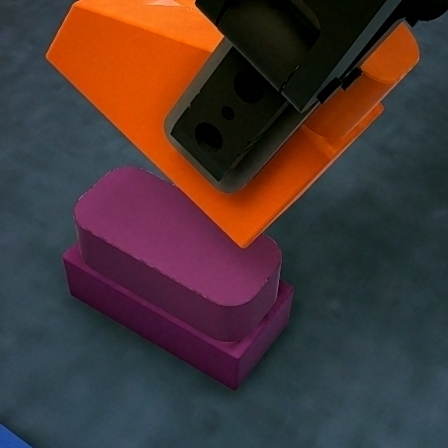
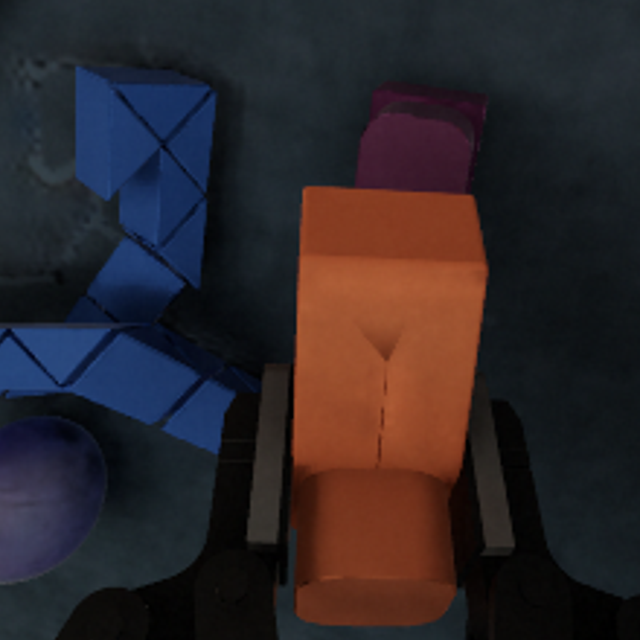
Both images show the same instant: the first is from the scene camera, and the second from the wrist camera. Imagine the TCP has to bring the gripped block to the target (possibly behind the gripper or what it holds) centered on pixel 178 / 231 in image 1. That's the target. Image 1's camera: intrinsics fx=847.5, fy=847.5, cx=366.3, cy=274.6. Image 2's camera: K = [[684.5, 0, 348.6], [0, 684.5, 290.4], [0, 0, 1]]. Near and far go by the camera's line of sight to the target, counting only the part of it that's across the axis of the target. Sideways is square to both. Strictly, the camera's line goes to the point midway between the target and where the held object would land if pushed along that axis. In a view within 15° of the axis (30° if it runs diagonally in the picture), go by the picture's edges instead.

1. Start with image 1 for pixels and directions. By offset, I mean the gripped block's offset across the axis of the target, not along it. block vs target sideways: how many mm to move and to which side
1.6 mm, left
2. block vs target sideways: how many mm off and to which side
1.6 mm, right
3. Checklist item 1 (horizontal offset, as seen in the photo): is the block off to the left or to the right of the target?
Right
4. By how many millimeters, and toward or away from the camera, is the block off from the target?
1.3 mm toward the camera.
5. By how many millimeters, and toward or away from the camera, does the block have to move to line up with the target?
1.3 mm away from the camera.
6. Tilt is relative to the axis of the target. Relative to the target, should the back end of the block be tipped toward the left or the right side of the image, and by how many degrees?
Toward the left side, 27 degrees
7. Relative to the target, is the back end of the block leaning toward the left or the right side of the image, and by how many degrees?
Toward the right side, 27 degrees
